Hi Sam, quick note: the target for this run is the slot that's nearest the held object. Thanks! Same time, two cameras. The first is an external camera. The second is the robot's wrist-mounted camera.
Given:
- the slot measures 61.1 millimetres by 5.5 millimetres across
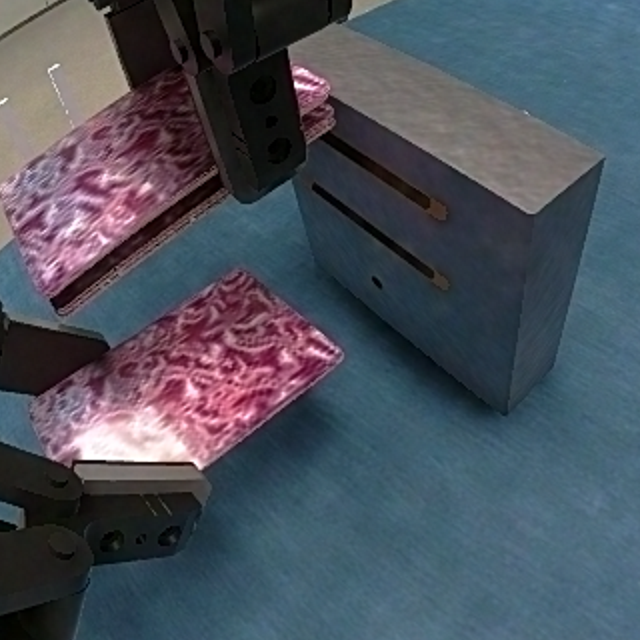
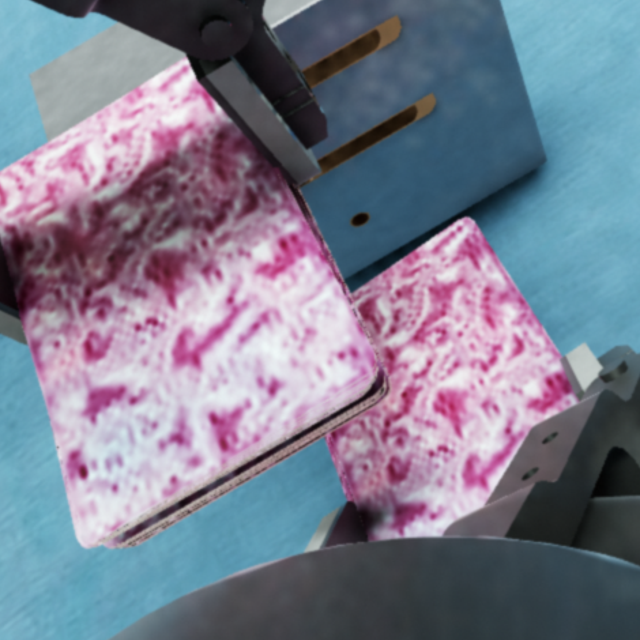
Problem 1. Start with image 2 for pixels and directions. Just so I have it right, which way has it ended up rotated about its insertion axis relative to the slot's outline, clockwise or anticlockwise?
Anticlockwise

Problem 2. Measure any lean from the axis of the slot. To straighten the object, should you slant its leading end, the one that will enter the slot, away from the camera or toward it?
toward

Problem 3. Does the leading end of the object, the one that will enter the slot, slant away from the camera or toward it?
away

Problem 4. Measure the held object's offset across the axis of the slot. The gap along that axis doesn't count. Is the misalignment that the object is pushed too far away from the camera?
Yes

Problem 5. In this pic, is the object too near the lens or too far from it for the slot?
Too far

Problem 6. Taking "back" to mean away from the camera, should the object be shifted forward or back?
forward
